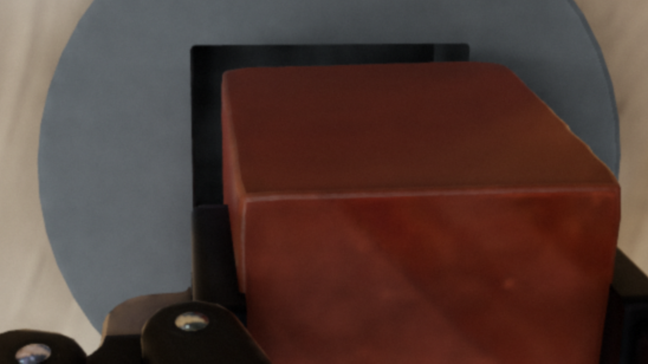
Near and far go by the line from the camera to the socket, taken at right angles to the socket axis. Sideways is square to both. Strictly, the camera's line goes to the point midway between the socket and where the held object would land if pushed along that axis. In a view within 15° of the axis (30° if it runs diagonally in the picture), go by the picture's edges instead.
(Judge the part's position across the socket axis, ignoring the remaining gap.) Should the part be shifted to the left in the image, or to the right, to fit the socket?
It should be shifted to the left.
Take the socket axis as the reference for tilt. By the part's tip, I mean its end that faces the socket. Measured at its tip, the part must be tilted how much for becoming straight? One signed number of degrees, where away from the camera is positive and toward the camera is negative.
+7°
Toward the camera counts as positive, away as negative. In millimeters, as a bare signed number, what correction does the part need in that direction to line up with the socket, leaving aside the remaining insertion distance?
3.0
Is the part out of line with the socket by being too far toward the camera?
No
